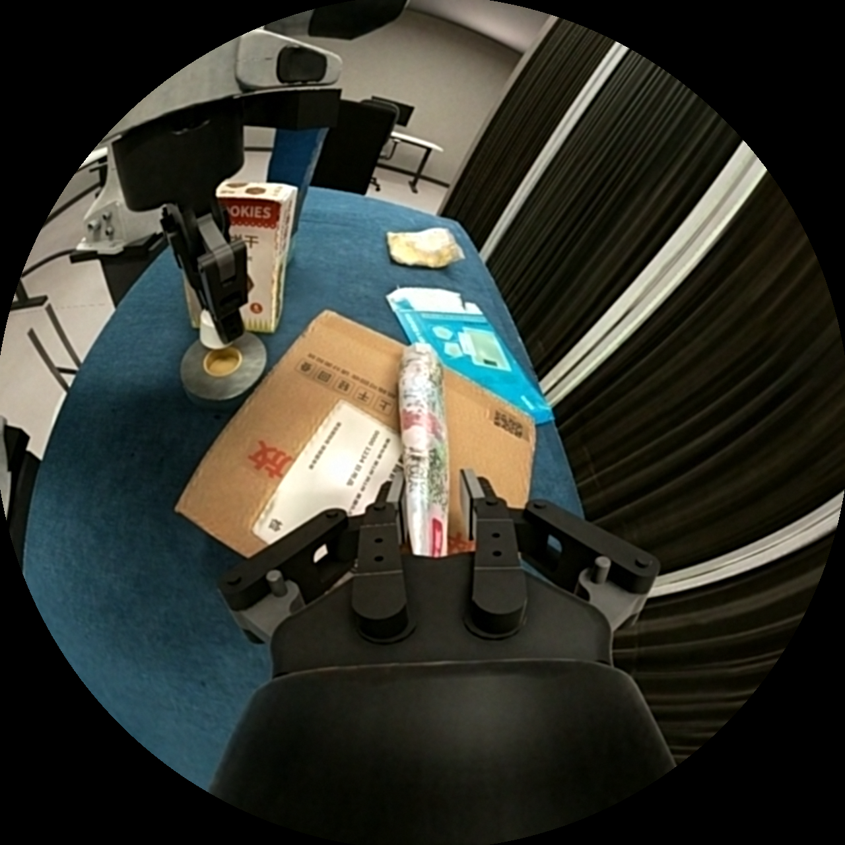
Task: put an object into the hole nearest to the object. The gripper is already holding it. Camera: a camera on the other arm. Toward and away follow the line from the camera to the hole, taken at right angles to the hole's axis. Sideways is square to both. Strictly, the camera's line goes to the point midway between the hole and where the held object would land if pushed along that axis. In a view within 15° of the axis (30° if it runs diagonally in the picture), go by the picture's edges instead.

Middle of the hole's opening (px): (222, 360)
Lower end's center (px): (217, 337)
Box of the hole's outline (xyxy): [205, 346, 239, 374]
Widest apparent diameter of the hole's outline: 36 px
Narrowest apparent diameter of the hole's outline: 26 px
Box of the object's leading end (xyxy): [200, 327, 233, 349]
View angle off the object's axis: 52°
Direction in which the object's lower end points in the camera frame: [-0.52, 0.60, 0.61]
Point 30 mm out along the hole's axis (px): (217, 336)
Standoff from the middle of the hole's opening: 27.1 mm
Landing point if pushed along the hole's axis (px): (221, 358)
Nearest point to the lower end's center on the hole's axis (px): (218, 339)

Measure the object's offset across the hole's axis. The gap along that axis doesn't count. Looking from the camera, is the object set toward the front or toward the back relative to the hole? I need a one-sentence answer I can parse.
It is set toward the back.

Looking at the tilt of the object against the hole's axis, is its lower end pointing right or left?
Left

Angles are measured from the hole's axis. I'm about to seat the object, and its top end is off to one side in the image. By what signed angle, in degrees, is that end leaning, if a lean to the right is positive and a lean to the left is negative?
15°

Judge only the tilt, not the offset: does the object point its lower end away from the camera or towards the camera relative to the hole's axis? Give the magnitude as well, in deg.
3° towards
